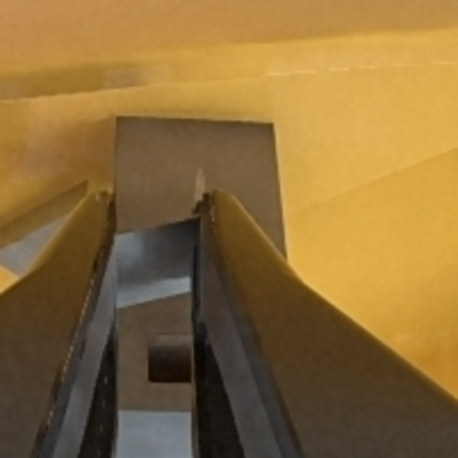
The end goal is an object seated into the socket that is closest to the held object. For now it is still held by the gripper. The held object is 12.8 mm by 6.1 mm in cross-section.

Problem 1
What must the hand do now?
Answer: Tilt the object's tail end 15° away from the camera, pivoting on its leading end. Roll it 15° clockwise, as seen from its tail end. Shift the object 8.3 mm right and 3.5 mm towards the camera. Then slide it straight in.
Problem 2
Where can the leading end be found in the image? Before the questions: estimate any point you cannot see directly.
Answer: [151, 279]
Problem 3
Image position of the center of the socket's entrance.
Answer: [198, 359]
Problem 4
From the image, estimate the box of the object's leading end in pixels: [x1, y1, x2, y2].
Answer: [101, 249, 200, 309]
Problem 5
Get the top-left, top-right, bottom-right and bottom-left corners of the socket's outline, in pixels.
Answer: [147, 334], [246, 336], [249, 384], [147, 382]
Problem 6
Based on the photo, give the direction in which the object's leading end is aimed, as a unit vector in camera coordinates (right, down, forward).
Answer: [-0.09, 0.32, 0.94]
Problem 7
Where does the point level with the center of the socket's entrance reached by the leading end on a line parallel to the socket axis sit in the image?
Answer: [146, 331]
